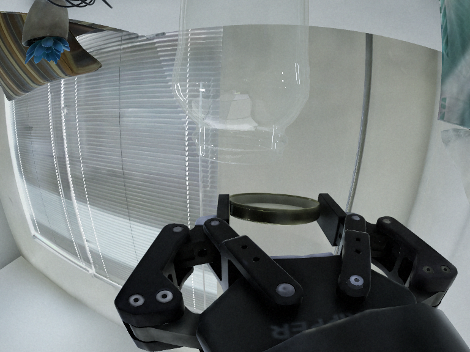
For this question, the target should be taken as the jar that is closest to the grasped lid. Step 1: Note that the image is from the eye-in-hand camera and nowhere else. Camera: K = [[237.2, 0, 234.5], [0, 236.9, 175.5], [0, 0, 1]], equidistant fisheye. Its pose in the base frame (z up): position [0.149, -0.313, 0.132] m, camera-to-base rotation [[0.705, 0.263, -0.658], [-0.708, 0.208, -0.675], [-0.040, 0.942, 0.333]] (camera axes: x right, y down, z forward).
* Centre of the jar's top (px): (239, 152)
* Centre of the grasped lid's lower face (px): (274, 199)
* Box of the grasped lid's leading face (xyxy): [226, 192, 321, 209]
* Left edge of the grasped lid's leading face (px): (227, 196)
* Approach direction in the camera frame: [0.04, -0.94, -0.33]
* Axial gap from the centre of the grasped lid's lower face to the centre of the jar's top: 31.5 mm
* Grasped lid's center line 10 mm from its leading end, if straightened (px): (272, 211)
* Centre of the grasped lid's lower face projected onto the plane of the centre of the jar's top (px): (278, 155)
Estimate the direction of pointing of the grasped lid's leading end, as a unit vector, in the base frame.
[-0.18, -0.19, -0.96]
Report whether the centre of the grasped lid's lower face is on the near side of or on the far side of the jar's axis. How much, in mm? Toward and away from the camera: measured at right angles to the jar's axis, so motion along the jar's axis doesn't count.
Hard to tell from this view: somewhere between 10.0 mm to the near side and 2.0 mm to the far side. I'd look again from closer, or from another side.
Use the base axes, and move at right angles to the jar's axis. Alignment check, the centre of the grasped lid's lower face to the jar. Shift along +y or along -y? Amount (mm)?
+y, 15.0 mm
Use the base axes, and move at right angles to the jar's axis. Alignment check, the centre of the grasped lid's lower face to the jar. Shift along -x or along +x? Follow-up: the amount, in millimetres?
-x, 21.5 mm
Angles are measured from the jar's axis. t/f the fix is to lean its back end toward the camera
false
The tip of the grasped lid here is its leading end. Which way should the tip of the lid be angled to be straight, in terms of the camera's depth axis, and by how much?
Toward the camera, 15°
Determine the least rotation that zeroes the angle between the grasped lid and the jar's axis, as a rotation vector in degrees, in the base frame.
[11, -11, 0]
